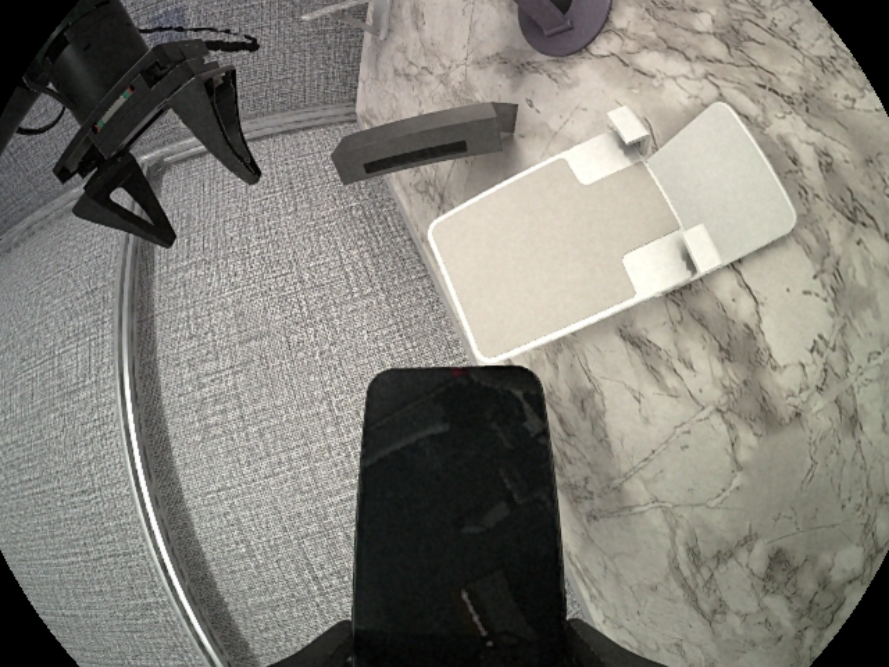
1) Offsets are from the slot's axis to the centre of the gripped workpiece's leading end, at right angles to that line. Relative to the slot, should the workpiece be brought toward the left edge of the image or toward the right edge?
It should be brought toward the left edge.
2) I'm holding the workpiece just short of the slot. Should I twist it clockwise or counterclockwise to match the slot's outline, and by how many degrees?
Counterclockwise, 11 degrees.
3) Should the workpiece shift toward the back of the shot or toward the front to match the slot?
Toward the front
